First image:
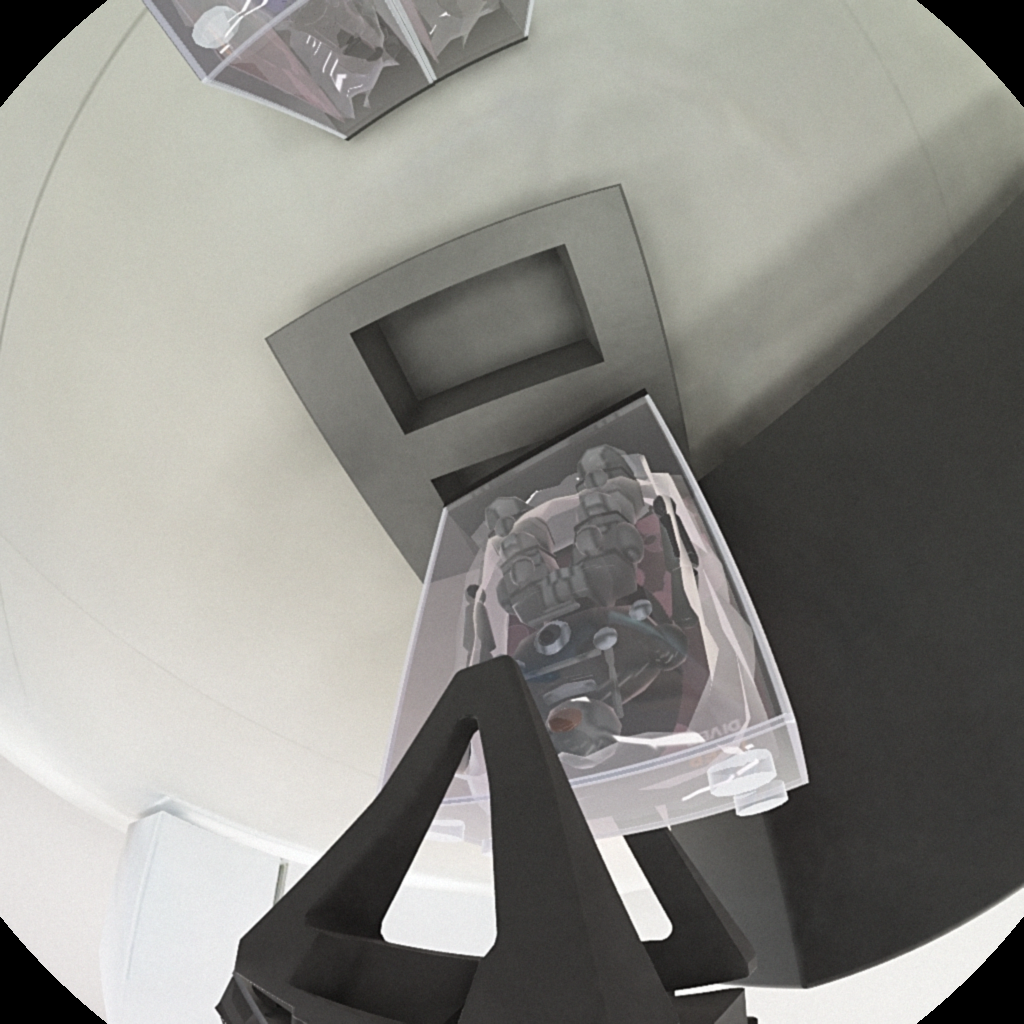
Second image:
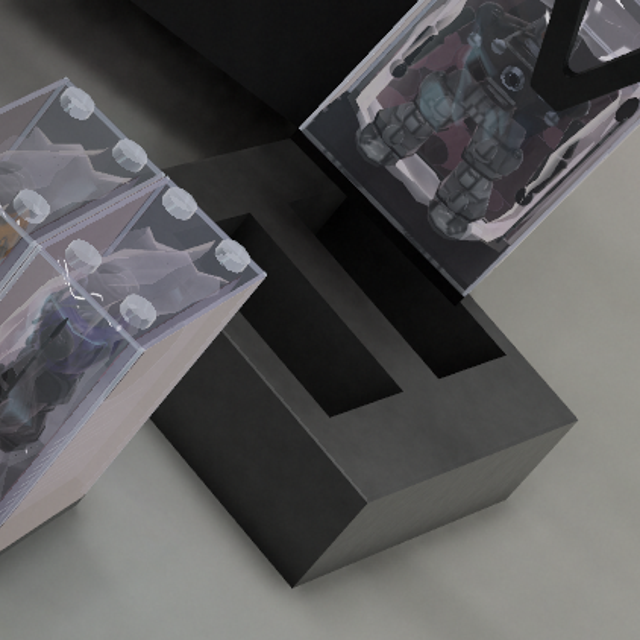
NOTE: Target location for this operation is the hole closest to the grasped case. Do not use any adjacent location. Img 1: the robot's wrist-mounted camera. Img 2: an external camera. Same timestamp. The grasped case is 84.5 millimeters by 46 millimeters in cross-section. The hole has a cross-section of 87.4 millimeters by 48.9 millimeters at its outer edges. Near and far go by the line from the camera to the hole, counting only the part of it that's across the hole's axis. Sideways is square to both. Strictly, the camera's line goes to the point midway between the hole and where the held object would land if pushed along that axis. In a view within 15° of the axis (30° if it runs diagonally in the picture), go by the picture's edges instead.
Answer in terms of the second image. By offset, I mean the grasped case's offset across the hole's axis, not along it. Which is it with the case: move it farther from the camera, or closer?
Move it farther from the camera, 10.5 mm.
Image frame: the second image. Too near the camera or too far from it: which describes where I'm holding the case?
Too near the camera.
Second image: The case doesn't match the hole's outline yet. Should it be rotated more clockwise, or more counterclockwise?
It should be rotated more clockwise.
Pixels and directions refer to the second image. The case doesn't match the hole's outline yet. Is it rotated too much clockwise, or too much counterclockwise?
It's rotated too much counterclockwise.
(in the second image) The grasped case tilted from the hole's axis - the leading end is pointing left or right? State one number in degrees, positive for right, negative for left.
-4
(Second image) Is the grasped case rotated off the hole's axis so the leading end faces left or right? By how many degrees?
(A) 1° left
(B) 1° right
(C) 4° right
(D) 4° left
D
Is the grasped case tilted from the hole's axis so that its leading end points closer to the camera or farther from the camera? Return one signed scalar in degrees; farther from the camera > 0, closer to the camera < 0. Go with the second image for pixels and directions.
2
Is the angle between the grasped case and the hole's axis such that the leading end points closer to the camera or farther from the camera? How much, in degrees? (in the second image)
farther, 2°
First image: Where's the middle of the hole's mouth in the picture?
(540, 491)
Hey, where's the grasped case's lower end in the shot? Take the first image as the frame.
(571, 492)
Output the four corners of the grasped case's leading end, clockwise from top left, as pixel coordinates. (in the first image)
(445, 499), (644, 387), (694, 485), (512, 572)
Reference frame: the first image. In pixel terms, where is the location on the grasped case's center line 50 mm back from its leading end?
(581, 590)
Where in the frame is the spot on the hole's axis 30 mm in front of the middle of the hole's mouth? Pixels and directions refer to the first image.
(546, 533)
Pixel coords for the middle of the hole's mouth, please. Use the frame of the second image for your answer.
(397, 279)
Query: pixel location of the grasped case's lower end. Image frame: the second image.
(396, 200)
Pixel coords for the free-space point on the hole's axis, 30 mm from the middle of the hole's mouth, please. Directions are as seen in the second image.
(444, 224)
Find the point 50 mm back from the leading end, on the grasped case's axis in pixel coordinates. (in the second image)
(481, 113)
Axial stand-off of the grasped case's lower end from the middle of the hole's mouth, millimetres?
30.3 mm
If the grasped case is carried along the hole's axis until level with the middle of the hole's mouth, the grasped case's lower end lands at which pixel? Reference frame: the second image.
(349, 256)
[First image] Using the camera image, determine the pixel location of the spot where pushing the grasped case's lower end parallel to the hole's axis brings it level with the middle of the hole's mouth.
(561, 452)
